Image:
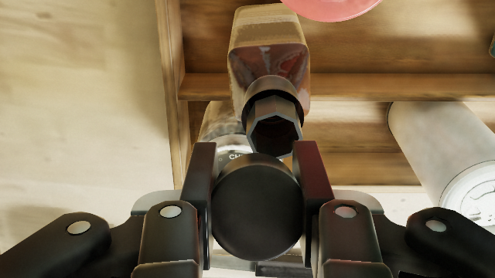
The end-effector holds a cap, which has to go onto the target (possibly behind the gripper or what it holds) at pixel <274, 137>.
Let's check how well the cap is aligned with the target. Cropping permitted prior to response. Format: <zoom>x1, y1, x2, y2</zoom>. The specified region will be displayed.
<zoom>100, 28, 350, 278</zoom>
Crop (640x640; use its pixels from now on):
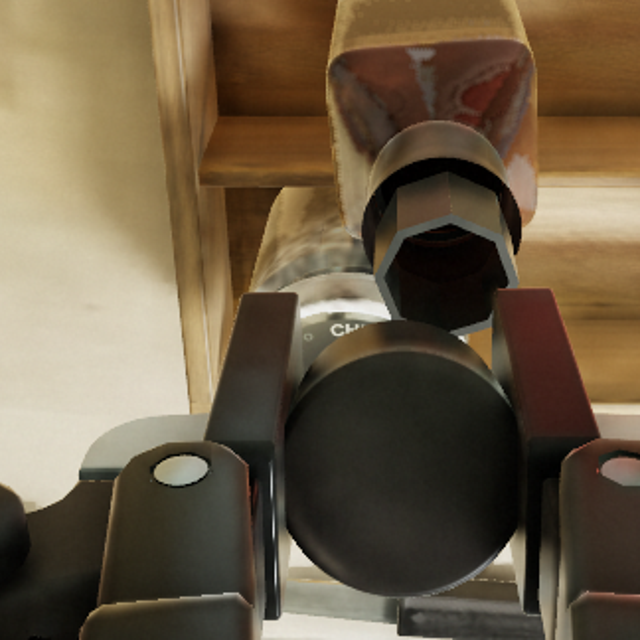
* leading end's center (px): x=399, y=425
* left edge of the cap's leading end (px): x=291, y=429
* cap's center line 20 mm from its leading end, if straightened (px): x=399, y=535
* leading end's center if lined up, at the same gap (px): x=458, y=423

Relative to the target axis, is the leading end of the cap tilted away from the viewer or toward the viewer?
away

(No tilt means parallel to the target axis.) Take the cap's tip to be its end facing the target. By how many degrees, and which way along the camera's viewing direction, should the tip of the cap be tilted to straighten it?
19° toward the camera
